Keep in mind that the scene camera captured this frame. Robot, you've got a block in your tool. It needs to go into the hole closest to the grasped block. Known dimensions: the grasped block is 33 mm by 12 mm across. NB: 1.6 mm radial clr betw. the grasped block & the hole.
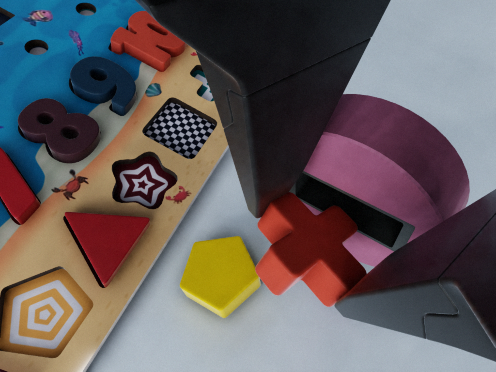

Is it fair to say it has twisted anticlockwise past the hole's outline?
No
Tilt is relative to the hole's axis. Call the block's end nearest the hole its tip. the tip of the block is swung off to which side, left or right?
right
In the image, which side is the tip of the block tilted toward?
Right
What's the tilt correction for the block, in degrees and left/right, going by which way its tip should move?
12° left
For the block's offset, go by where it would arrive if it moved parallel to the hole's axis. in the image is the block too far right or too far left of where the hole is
too far right
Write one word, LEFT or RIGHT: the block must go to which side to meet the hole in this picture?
LEFT
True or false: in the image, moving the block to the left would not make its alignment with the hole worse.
True
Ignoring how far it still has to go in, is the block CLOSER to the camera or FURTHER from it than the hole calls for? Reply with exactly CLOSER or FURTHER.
FURTHER
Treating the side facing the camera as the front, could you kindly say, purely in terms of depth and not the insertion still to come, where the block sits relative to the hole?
Behind it
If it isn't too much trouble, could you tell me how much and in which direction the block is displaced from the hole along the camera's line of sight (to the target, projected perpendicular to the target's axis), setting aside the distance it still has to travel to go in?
4.1 mm away from the camera
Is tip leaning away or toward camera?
away
